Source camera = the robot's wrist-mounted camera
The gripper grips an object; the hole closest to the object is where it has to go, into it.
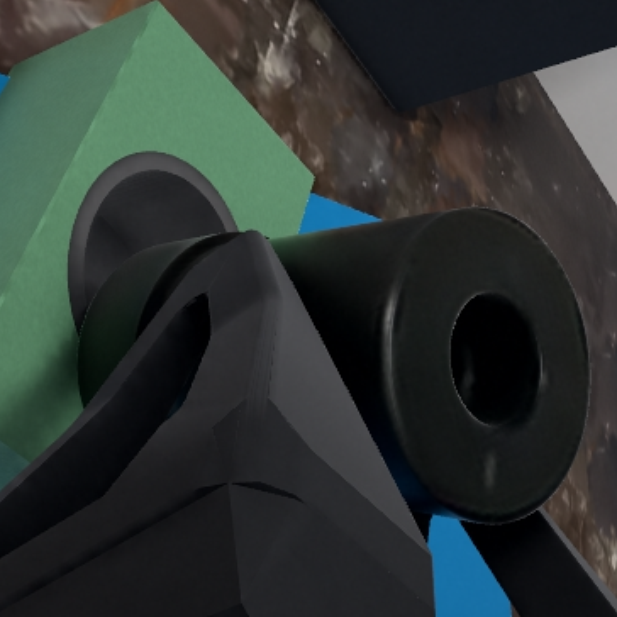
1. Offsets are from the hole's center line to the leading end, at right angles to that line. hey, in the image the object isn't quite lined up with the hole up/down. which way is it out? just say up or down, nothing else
down
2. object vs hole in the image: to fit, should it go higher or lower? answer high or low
high
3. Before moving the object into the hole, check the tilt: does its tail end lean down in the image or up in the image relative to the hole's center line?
Down
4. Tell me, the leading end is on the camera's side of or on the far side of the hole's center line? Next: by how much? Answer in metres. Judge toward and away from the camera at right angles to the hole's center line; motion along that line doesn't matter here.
Camera's side, 0.0073 m
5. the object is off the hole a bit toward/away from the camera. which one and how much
toward, 7.3 mm
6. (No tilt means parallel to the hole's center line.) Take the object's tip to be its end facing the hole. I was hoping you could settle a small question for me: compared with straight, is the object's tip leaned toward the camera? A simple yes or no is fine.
No
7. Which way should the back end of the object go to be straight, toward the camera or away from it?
Away from the camera, by 15°.
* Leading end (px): (175, 356)
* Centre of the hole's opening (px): (167, 278)
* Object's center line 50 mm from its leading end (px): (345, 359)
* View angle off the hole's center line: 46°
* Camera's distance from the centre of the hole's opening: 20.4 cm
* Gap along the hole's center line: 0.0060 m
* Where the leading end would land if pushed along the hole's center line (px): (153, 358)
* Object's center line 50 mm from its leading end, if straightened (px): (395, 328)
